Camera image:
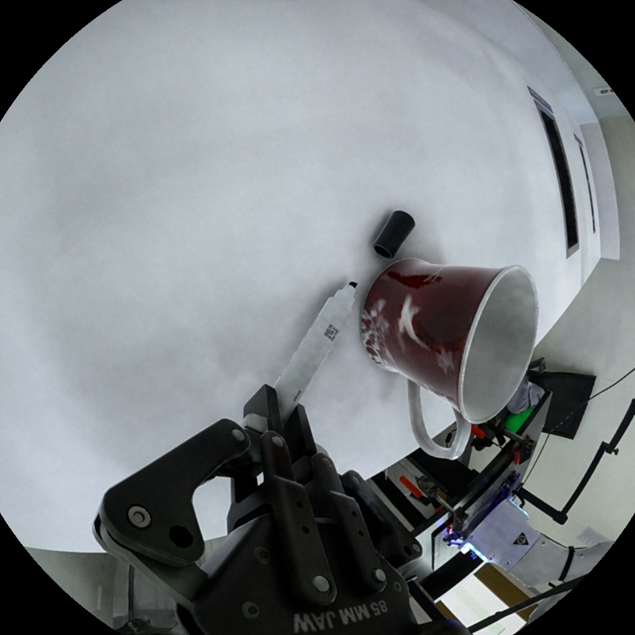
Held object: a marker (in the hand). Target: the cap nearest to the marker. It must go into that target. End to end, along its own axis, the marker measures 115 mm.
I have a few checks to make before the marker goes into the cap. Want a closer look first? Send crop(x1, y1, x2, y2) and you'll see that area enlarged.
crop(300, 200, 410, 310)
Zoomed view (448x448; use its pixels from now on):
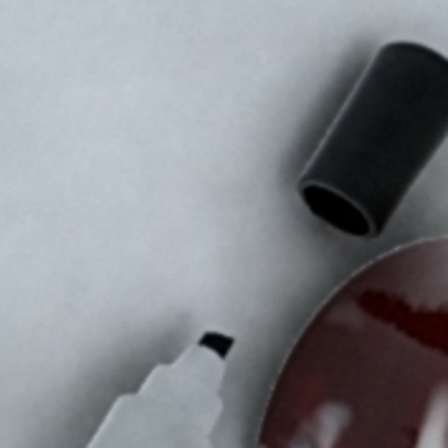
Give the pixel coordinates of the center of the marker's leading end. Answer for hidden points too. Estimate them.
[224, 333]
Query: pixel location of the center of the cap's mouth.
[336, 209]
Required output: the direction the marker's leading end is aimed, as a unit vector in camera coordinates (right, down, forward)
[0.51, -0.80, 0.31]
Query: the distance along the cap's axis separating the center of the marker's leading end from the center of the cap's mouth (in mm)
30.1 mm
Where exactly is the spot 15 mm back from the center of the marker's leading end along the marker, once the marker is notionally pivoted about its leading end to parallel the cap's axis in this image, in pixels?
[171, 409]
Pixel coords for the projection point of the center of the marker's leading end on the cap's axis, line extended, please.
[240, 351]
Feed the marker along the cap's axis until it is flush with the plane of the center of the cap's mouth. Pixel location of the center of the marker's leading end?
[324, 189]
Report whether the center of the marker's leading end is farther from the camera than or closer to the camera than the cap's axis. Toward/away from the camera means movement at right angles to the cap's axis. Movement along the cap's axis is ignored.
closer
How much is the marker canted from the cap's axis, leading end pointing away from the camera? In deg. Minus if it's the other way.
15.4
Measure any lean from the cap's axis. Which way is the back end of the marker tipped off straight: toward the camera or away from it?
The back end is tipped toward the camera.
